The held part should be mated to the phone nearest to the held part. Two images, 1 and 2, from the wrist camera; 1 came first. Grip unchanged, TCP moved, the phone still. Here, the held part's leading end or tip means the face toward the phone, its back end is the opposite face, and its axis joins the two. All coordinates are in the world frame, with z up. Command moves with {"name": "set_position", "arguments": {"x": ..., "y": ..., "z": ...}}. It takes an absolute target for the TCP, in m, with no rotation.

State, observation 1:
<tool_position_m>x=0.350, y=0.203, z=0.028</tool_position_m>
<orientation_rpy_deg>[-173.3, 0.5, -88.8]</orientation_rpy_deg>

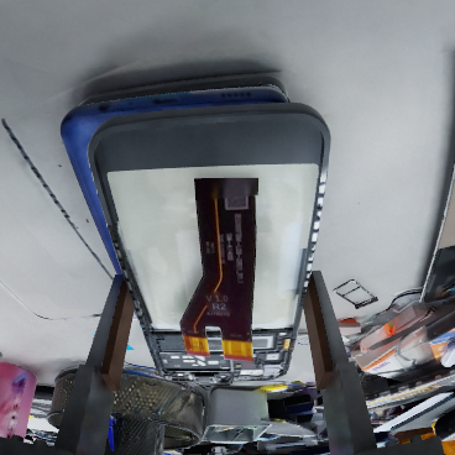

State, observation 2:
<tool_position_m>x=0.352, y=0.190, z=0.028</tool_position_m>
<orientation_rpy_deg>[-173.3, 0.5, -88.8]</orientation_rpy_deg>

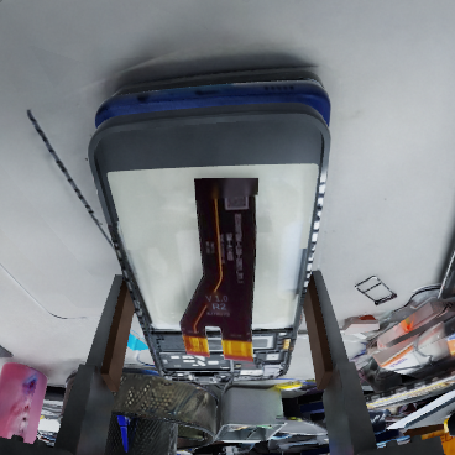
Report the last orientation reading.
[-173.3, 0.5, -88.8]
